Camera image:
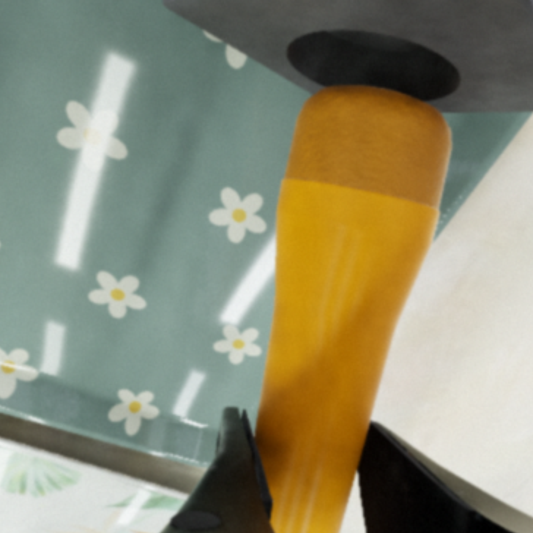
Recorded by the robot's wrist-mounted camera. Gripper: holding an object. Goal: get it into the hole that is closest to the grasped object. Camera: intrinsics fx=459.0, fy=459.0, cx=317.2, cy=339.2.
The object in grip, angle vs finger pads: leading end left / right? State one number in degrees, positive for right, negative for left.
0
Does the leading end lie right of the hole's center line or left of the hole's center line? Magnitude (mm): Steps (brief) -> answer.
Leading end at (381, 98), hole at (372, 72)
Gap along the axis ≈ 6.0 mm
Pushed straight in, it lands at (385, 74)
Its miss has a component of 14.0 px right
Scale that way ≈ 3.69 px/mm
Offset = 14.0 / 3.69 = 3.8 mm
Final answer: right, 3.8 mm
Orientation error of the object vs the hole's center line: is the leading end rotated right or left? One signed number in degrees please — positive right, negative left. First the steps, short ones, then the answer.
Leading end at (381, 98)
50 mm back along its center line: (343, 277)
If it were straight, that would be at (346, 278)
The difference has a component of 3.3 px left
At about 3.35 px/mm, that's 3.3 / 3.35 = 1.0 mm
Its back end leans asin(1.0 / 50) = 1° that way, so its leading end points right
Final answer: 1
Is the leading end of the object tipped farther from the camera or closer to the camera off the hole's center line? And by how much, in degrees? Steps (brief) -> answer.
If it were straight, the object would be seen about 74° from end-on
It's seen about 75° from end-on
Its back end leans 75 - 74 = 1° farther from the camera, so its leading end points closer to the camera
Final answer: closer, 1°
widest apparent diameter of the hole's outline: 177 px
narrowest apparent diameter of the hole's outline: 66 px
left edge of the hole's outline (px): (286, 57)
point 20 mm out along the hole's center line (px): (357, 149)
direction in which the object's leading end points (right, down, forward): [0.20, -0.95, -0.24]
